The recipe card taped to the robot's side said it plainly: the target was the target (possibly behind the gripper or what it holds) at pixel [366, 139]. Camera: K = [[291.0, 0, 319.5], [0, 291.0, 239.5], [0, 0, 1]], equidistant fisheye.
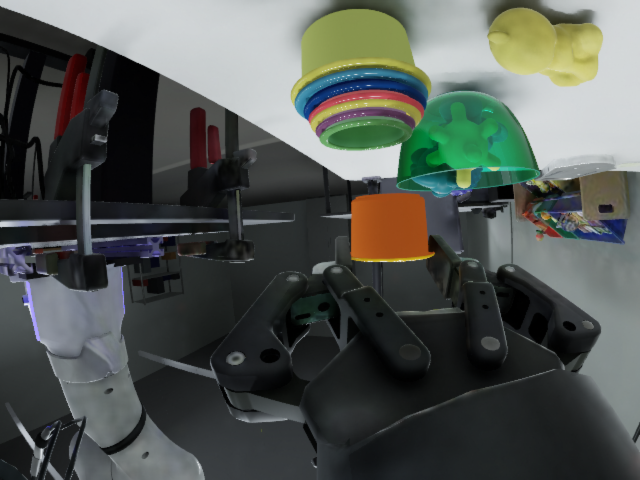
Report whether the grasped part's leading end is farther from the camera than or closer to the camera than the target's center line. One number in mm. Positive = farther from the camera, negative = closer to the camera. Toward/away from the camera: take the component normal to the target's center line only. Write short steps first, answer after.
Leading end at [387, 196], target at [366, 139]
Gap along the axis ≈ 35.1 mm
Pushed straight in, it lands at [382, 137]
Its miss has a component of 0.2 px closer to the camera
Scale that way ≈ 0.5 px/mm
Offset = 0.2 / 0.5 = 0.4 mm
Answer: -0.4

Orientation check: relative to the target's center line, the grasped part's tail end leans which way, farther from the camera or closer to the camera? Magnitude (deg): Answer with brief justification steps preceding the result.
If it were straight, the grasped part would be seen about 84° from end-on
It's seen about 85° from end-on
Its tail end leans 85 - 84 = 1° farther from the camera, so its leading end points closer to the camera
Answer: Farther, 1°

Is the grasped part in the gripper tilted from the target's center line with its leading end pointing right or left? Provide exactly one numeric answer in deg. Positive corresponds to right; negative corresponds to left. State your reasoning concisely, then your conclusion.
Leading end at [387, 196]
30 mm back along its center line: [389, 249]
If it were straight, that would be at [391, 249]
The difference has a component of 1.4 px left
At about 1.74 px/mm, that's 1.4 / 1.74 = 0.8 mm
Its tail end leans asin(0.8 / 30) = 2° that way, so its leading end points right
Answer: 2

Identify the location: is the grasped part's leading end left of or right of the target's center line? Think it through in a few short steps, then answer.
Leading end at [387, 196], target at [366, 139]
Gap along the axis ≈ 35.1 mm
Pushed straight in, it lands at [382, 137]
Its miss has a component of 15.7 px right
Scale that way ≈ 1.7 px/mm
Offset = 15.7 / 1.7 = 9.2 mm
Answer: Right

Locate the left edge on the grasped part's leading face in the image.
[353, 198]

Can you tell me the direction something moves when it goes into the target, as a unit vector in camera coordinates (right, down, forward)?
[-0.07, -1.00, -0.03]

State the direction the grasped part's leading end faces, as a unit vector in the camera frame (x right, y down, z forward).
[-0.04, -1.00, -0.06]
